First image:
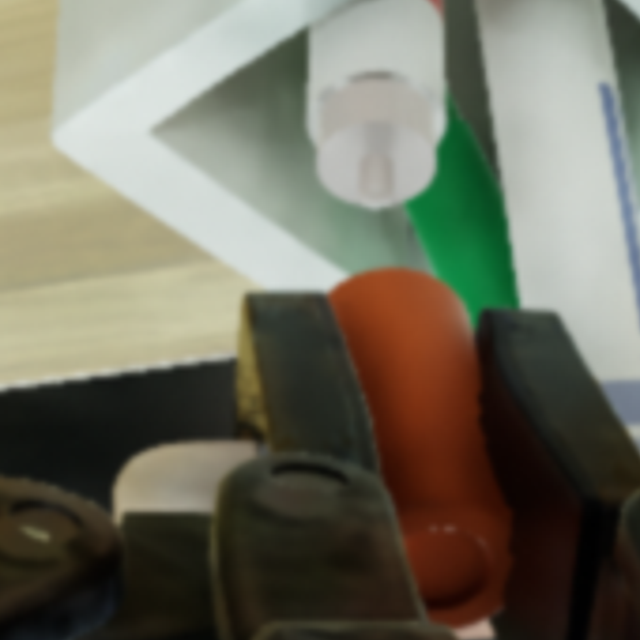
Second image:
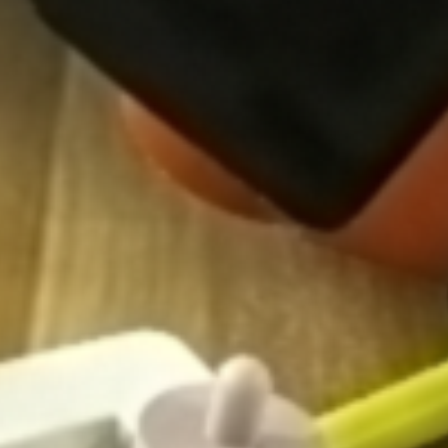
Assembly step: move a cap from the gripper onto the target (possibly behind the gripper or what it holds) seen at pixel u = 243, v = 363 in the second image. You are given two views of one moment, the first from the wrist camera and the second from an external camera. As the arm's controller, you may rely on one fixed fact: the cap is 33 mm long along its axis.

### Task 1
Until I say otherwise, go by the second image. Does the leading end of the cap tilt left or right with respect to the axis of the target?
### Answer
Left

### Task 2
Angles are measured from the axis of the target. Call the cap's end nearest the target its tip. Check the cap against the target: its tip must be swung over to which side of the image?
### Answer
Right

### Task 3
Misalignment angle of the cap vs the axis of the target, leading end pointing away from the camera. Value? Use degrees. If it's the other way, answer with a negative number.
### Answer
8.6

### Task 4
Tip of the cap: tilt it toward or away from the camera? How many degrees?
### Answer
Toward, 8.6°

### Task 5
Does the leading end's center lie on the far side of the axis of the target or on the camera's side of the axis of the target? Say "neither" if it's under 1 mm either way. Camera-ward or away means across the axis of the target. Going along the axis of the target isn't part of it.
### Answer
neither
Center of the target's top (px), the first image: (376, 203)
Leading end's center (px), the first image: (386, 336)
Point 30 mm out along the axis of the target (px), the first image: (390, 465)
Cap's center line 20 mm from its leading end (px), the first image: (415, 469)
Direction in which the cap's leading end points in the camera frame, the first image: [0.02, -0.54, 0.84]
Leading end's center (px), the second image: (247, 139)
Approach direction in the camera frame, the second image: [-0.09, 0.91, 0.41]
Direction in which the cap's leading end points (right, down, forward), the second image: [-0.43, 0.77, 0.47]
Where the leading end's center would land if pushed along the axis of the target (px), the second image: (238, 365)
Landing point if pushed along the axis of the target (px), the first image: (379, 204)
